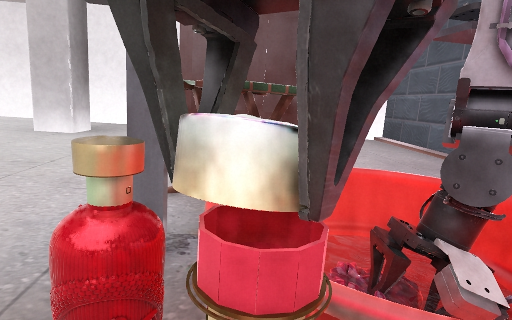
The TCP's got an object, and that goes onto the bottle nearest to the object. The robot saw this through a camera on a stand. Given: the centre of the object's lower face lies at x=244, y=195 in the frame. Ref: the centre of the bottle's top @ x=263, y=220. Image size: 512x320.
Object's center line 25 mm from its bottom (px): x=256, y=118
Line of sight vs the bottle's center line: 69 degrees
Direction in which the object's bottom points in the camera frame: [-0.15, 0.99, 0.04]
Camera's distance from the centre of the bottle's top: 9.9 cm
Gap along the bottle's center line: 6.4 mm
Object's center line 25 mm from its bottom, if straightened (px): x=249, y=117
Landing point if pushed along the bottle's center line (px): x=243, y=214
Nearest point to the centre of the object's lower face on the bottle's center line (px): x=264, y=201
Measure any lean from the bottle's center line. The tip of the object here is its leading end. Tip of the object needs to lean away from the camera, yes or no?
Yes
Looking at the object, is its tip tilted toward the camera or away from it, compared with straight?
toward
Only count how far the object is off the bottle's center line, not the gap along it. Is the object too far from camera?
Yes
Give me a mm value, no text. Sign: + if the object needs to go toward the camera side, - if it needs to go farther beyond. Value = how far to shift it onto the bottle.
4.5
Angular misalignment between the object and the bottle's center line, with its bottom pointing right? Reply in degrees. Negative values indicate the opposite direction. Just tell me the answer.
-5
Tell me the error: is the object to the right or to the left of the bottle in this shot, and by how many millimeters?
To the left, 6.5 millimeters
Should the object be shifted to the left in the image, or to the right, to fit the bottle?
It should be shifted to the right.
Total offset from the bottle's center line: 7.9 mm
